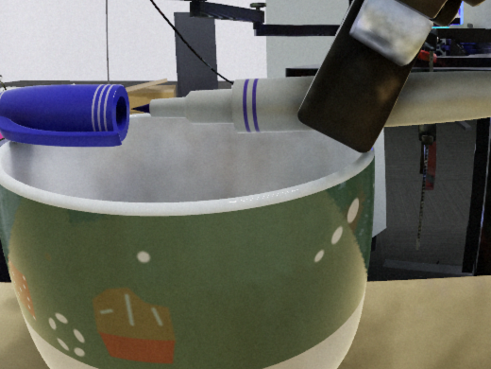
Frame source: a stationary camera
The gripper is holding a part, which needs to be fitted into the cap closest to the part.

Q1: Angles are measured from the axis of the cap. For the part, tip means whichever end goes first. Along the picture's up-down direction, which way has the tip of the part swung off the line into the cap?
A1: Downward
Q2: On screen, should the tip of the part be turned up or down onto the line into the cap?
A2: up
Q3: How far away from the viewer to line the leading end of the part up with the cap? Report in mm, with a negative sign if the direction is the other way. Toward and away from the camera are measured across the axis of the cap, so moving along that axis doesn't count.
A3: 0
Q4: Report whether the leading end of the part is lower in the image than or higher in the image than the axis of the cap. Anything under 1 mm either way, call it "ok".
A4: Higher
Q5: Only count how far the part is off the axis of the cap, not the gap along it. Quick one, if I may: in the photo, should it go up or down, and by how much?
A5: Down, 2 mm
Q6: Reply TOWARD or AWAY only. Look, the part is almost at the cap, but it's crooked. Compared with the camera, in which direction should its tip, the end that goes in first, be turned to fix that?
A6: TOWARD
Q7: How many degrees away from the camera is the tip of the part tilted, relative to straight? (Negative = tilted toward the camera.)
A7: 8°
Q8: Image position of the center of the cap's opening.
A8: [121, 113]
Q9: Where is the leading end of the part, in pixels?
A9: [129, 108]
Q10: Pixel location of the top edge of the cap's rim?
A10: [121, 96]
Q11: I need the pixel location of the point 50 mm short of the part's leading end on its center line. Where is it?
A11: [288, 104]
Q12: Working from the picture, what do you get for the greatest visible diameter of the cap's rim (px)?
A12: 35 px
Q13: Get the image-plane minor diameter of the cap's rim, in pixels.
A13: 11 px
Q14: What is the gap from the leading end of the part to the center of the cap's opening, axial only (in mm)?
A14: 3 mm
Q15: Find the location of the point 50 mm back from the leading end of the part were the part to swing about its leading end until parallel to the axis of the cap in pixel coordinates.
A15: [289, 111]
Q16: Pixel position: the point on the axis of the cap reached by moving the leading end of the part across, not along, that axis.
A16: [129, 113]
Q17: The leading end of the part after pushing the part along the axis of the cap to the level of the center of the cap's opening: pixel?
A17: [121, 108]
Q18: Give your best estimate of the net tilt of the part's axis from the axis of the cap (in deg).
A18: 9 degrees
